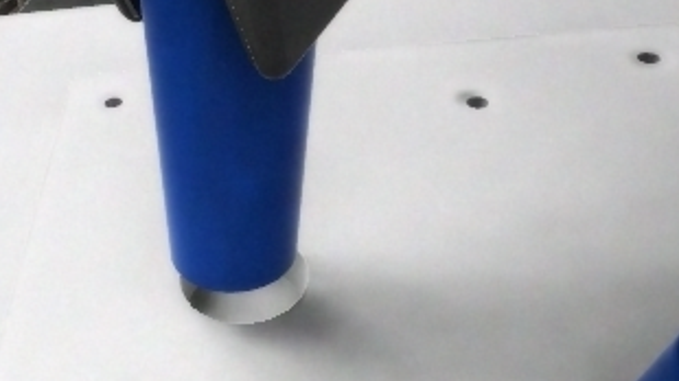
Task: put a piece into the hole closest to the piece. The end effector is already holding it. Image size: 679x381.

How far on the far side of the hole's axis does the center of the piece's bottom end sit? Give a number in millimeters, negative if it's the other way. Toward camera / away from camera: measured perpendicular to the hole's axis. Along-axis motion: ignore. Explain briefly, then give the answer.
Lower end at (232, 251), hole at (243, 274)
Gap along the axis ≈ 5.8 mm
Pushed straight in, it lands at (234, 283)
Its miss has a component of 8.3 px towards the camera
Scale that way ≈ 5.39 px/mm
Offset = 8.3 / 5.39 = 1.5 mm
=> -1.5

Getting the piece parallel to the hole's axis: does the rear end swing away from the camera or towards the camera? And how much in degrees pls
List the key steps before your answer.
Lower end at (232, 251)
20 mm back along its center line: (231, 97)
If it were straight, that would be at (225, 102)
The difference has a component of 4.9 px away from the camera
At about 5.55 px/mm, that's 4.9 / 5.55 = 0.9 mm
Its rear end leans asin(0.9 / 20) = 3° that way, so its lower end points towards the camera
=> Towards, 3°

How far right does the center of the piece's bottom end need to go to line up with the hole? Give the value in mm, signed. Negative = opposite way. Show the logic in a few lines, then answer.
Lower end at (232, 251), hole at (243, 274)
Gap along the axis ≈ 5.8 mm
Pushed straight in, it lands at (234, 283)
Its miss has a component of 9.4 px left
Scale that way ≈ 7.48 px/mm
Offset = 9.4 / 7.48 = 1.3 mm
=> +1.3
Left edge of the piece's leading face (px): (170, 253)
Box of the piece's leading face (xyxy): [170, 211, 296, 295]
